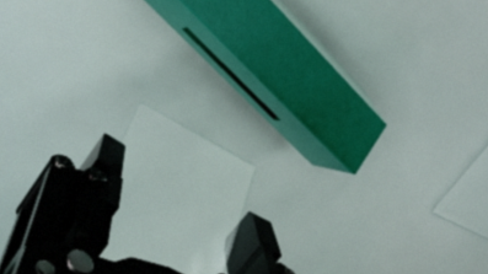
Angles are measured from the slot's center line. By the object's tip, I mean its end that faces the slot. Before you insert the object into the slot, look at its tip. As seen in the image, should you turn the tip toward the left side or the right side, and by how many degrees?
The right side, 15 degrees
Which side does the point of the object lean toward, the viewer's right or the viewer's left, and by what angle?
The viewer's left, 15°
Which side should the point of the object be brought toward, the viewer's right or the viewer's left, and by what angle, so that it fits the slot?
The viewer's right, 15°
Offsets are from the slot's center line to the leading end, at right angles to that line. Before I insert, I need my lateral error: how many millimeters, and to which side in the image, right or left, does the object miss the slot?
4 mm, right
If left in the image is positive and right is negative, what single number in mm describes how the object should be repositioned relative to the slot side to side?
+4 mm
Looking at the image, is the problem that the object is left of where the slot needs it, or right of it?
It's right of it.
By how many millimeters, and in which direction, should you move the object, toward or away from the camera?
8 mm away from the camera
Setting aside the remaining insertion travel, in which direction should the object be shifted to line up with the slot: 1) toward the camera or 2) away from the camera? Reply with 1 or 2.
2
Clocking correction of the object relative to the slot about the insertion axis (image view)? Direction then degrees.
CW 7 deg
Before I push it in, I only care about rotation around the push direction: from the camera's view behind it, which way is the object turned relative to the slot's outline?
Counterclockwise
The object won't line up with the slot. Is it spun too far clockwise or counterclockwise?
It's spun 7° too far counterclockwise.
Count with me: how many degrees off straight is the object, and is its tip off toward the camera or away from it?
13 degrees, away from the camera.
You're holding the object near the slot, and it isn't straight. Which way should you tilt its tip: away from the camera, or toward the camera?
toward
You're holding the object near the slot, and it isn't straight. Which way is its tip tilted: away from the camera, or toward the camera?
away
